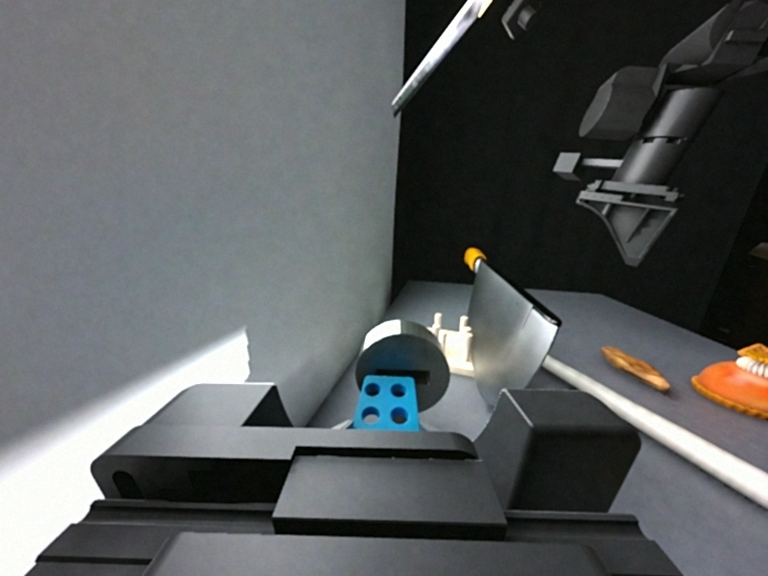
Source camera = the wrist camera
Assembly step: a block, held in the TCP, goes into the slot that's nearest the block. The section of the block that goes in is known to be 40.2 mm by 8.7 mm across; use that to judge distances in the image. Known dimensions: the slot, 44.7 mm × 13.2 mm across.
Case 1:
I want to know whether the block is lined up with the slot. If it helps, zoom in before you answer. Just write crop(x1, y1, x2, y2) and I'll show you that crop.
crop(300, 340, 440, 480)
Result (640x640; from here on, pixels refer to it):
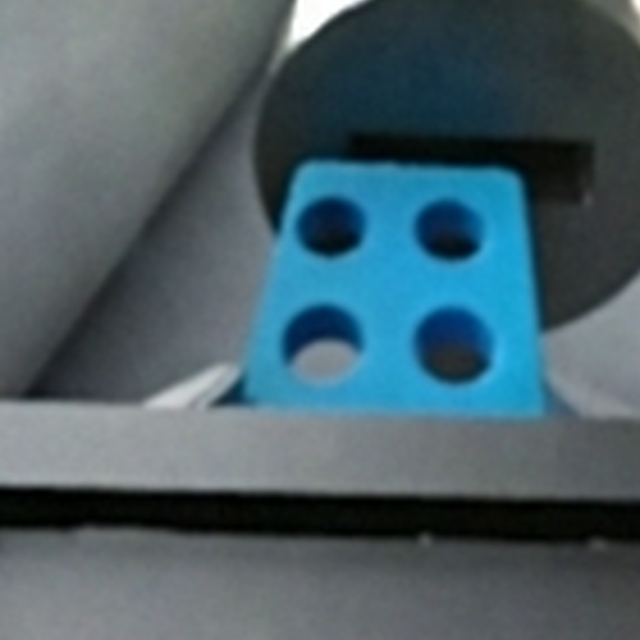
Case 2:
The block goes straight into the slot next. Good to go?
Not yet. Swing the block's back end 10° toward the viewer, pivoting on its leading end. Shift the block 0.011 m to the right. Then slide it straight in.
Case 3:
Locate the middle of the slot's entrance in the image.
[467, 168]
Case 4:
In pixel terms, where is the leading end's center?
[407, 181]
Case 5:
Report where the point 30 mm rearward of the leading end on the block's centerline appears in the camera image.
[399, 342]
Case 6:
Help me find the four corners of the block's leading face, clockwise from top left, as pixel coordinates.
[301, 160], [515, 166], [513, 202], [304, 196]
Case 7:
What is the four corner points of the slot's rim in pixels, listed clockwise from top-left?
[343, 132], [595, 140], [591, 204], [343, 196]
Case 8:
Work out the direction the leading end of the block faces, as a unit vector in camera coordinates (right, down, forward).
[0.06, -0.42, 0.90]
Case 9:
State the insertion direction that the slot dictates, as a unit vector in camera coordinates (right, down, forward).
[0.05, -0.26, 0.96]
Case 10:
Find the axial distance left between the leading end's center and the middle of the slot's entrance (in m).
0.004 m
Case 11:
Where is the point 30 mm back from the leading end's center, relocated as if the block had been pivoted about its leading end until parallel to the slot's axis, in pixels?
[401, 315]
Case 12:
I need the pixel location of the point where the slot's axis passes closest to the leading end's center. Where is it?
[468, 185]
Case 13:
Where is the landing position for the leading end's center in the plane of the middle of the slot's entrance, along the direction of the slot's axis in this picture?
[408, 165]
